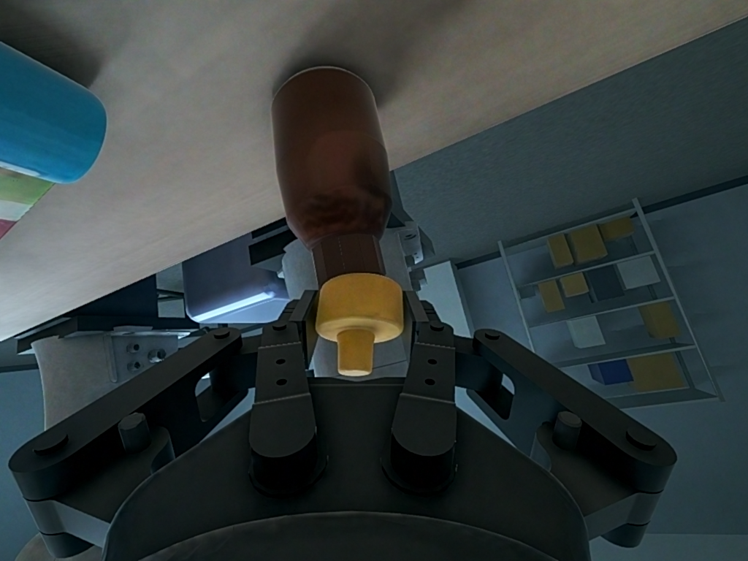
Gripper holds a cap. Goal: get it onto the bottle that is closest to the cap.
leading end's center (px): [361, 291]
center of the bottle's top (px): [352, 281]
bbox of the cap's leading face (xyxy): [320, 271, 401, 306]
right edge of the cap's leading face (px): [401, 289]
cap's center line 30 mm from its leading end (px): [361, 351]
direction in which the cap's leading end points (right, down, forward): [-0.01, -0.89, 0.45]
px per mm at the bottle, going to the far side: 0.5
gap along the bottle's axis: 6.1 mm
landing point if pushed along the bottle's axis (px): [359, 279]
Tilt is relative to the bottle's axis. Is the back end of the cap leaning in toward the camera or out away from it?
toward
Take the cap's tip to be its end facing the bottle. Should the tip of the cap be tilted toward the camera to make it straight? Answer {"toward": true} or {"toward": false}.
{"toward": true}
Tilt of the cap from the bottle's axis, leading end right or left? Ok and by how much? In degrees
right, 11°
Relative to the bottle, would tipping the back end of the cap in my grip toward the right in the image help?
Yes
